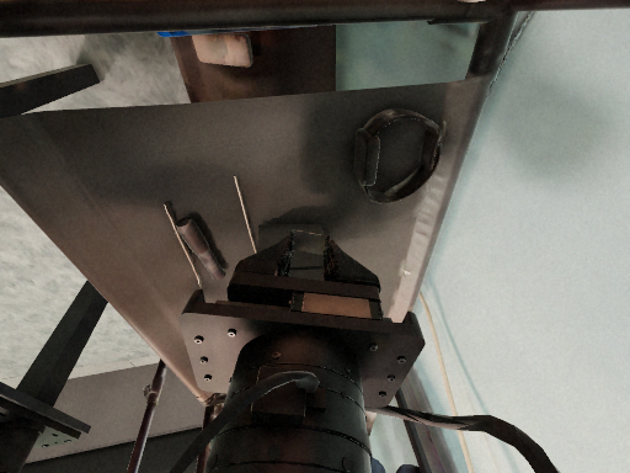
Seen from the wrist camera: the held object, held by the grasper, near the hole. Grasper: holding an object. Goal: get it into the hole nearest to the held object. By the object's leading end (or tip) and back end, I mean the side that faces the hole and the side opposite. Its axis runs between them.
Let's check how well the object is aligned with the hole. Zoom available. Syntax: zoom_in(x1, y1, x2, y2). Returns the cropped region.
zoom_in(260, 170, 390, 300)
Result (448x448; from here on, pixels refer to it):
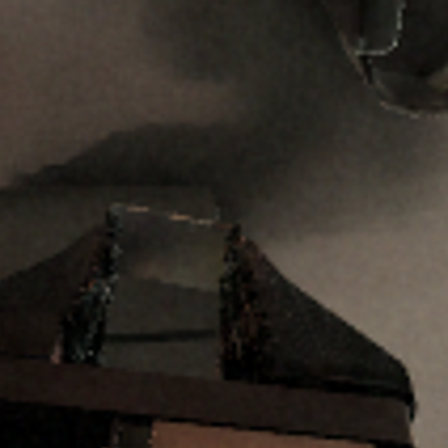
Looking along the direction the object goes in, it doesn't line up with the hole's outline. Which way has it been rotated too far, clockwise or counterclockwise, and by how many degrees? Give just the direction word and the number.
clockwise 19
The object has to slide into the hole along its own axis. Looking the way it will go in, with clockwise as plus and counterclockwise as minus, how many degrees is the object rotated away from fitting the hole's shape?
+19°
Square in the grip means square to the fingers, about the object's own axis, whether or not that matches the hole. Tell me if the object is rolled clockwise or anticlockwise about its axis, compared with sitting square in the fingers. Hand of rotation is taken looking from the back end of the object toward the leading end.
Clockwise
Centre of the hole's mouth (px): (161, 336)
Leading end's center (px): (167, 281)
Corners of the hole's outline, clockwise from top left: (96, 334), (222, 329), (225, 338), (97, 345)
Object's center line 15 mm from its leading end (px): (173, 232)
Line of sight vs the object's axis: 48°
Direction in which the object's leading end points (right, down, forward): [-0.11, 0.78, 0.62]
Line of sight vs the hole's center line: 44°
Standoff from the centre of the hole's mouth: 18.8 mm
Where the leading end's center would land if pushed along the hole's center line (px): (160, 337)
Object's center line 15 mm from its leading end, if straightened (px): (173, 232)
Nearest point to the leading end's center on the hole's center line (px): (168, 281)
